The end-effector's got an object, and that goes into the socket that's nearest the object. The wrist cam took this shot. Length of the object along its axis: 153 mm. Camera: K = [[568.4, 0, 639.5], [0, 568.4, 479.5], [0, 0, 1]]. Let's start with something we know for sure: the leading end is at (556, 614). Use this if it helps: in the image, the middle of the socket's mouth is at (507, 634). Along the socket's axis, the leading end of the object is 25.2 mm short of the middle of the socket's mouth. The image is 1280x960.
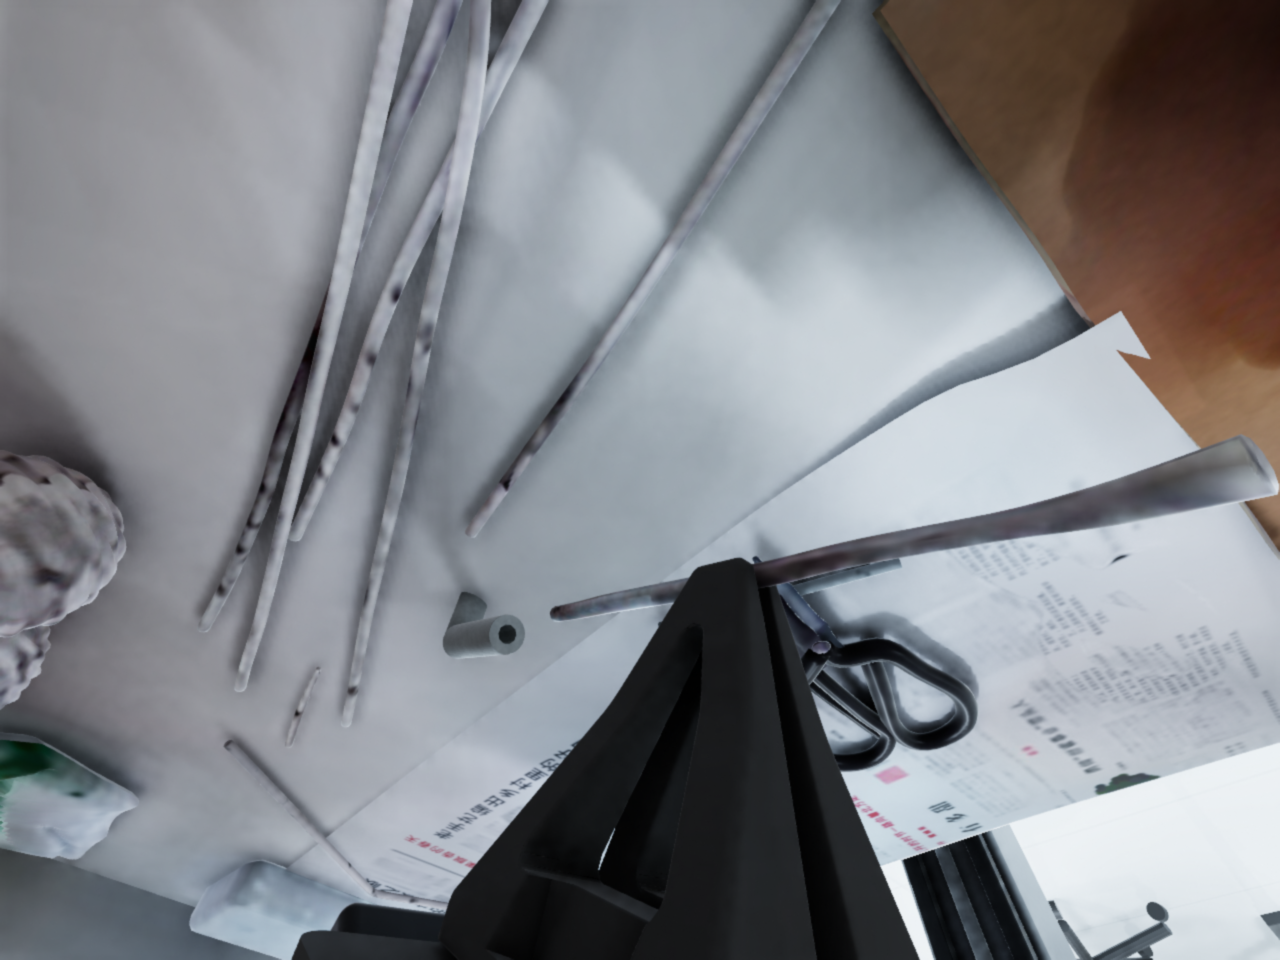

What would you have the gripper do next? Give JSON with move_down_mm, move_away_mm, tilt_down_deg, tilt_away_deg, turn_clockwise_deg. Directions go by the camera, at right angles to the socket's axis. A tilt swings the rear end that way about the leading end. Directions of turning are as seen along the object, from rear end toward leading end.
{"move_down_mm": 3.7, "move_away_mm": -5.1, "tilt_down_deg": 1, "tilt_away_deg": 0, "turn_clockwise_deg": 0}

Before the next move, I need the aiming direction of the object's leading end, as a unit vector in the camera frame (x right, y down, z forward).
[-0.59, 0.28, 0.76]

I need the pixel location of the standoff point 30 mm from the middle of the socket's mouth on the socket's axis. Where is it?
(550, 627)

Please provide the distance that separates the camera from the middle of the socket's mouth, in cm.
20.1 cm

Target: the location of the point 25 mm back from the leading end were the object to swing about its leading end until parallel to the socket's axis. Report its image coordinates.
(601, 605)

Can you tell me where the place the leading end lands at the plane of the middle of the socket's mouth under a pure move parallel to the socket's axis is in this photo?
(520, 620)
